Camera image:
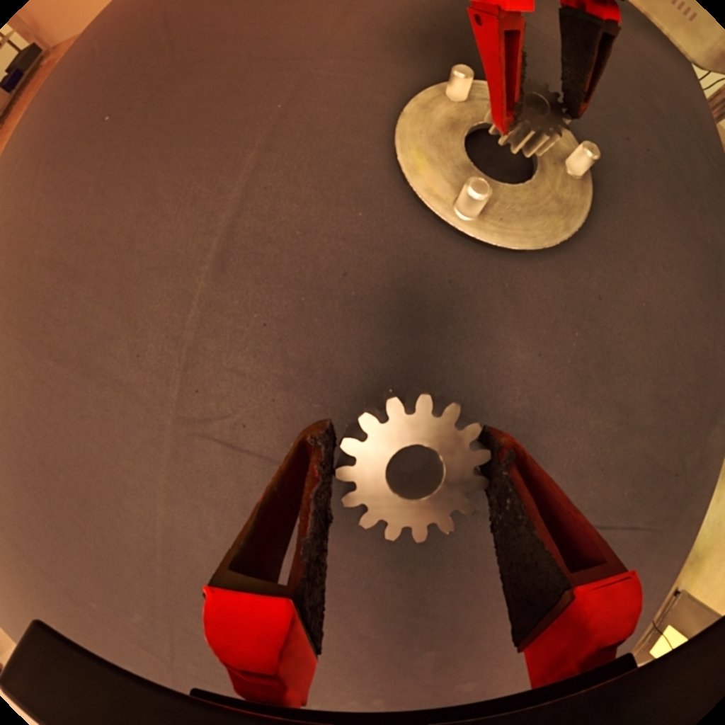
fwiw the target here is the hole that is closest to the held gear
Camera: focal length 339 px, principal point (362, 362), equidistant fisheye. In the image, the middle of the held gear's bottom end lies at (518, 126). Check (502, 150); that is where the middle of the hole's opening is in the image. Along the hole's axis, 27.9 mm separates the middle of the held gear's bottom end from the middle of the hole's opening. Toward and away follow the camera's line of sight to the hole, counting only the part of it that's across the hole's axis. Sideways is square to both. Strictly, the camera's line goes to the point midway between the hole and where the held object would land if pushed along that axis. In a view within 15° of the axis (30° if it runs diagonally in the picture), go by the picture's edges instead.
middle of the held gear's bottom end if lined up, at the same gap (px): (517, 125)

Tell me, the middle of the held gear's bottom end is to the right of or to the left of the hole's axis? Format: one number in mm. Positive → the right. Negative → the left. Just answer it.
1
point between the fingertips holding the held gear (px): (535, 113)
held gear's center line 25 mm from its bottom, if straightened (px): (534, 99)

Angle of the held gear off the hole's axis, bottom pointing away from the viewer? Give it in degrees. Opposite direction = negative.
4

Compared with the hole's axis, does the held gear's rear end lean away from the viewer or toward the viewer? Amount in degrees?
toward, 4°
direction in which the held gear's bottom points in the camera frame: [-0.01, -0.11, 0.99]

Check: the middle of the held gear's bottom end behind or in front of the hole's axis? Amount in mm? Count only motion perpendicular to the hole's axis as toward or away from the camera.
0 mm

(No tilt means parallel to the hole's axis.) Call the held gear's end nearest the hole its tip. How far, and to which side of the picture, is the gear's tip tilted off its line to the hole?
5° to the left

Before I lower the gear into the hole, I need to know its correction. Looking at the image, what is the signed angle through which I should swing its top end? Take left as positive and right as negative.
5°
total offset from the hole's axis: 1 mm
